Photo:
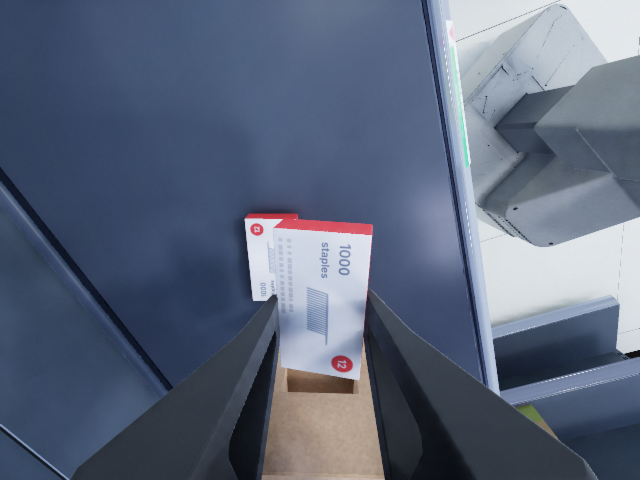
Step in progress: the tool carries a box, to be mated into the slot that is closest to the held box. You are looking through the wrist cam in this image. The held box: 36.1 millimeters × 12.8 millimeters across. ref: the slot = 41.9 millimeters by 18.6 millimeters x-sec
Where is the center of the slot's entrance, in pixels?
(320, 378)

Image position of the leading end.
(321, 362)

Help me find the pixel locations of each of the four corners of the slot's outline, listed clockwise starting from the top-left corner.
(286, 364), (355, 366), (358, 394), (281, 391)

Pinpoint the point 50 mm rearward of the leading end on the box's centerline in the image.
(323, 267)

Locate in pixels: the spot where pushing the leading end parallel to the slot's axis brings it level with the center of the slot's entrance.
(320, 407)

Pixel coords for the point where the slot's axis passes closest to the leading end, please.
(321, 336)

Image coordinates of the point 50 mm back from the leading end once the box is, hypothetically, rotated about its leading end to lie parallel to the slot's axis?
(323, 267)

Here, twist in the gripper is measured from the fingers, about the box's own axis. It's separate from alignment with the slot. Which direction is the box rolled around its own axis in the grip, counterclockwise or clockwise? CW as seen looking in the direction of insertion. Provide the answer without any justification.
Clockwise

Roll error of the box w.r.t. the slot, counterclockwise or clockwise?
Clockwise

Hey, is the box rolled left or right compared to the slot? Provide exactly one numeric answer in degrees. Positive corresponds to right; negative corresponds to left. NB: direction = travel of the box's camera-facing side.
-10

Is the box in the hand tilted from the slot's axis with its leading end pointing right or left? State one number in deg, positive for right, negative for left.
0

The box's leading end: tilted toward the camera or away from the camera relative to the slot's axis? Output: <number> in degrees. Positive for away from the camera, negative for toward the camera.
-1

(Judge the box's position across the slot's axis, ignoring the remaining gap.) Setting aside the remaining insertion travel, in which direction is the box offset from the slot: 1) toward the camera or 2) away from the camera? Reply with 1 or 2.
1

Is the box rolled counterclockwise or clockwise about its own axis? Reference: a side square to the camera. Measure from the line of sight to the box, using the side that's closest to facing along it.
Clockwise
